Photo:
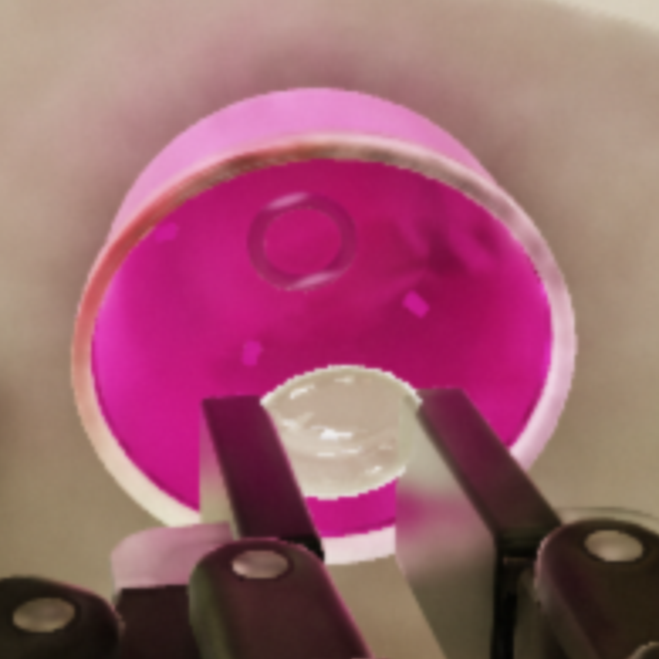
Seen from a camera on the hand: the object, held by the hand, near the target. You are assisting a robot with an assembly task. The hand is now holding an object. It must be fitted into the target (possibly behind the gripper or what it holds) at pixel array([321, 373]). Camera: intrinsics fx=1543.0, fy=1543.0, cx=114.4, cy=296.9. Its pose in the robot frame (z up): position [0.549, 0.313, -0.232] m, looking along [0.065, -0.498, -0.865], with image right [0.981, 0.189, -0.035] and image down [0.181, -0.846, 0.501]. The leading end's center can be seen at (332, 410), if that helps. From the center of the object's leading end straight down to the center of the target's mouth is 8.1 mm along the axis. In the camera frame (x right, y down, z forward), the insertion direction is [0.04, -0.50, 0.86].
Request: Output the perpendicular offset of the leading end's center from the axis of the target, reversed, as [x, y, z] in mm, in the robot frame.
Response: [-0.5, -0.4, 0.0]

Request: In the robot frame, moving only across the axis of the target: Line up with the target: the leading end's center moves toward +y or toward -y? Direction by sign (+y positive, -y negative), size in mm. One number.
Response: -0.4

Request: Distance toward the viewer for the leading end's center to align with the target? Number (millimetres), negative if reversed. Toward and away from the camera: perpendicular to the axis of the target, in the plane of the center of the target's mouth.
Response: -0.2

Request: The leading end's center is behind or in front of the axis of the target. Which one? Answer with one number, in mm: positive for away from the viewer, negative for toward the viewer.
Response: -0.2

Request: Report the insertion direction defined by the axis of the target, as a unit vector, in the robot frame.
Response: [0.00, 0.00, -1.00]

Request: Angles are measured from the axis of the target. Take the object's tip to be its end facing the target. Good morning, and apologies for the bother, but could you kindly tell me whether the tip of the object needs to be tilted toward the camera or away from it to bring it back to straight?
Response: Away

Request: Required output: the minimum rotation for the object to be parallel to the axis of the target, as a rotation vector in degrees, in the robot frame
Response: [-16, -8, 0]

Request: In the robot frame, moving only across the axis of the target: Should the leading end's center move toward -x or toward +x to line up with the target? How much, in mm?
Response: -x, 0.5 mm

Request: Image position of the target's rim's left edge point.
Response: (92, 405)

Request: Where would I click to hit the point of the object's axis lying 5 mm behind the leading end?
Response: (339, 446)

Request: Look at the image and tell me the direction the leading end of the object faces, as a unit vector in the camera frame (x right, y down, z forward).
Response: [-0.06, -0.74, 0.67]

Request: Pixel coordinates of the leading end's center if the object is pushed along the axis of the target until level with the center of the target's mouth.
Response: (326, 371)
